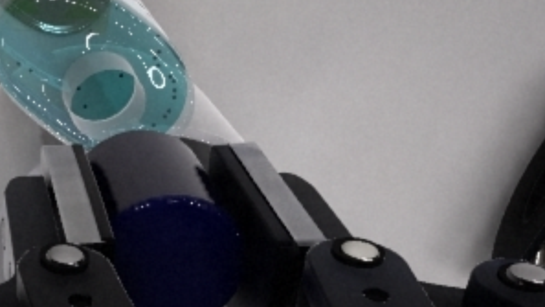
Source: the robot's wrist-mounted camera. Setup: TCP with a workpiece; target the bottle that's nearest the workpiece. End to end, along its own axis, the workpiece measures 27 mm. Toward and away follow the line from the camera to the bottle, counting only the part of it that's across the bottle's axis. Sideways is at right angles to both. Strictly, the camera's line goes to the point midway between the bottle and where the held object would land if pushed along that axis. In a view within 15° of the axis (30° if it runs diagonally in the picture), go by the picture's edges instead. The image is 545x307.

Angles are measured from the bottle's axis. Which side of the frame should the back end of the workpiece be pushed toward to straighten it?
Right
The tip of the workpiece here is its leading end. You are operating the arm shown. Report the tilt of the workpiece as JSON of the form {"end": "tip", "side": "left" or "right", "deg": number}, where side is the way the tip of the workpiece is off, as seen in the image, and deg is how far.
{"end": "tip", "side": "right", "deg": 2}
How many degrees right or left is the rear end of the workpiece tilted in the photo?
2° left.
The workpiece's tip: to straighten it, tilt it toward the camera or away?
Toward, by 3°.
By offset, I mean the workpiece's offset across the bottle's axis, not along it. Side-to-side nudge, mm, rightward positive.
3 mm
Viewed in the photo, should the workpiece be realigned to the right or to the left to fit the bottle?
Right
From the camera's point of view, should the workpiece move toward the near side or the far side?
Toward the near side.
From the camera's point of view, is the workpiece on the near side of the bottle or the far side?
The far side.
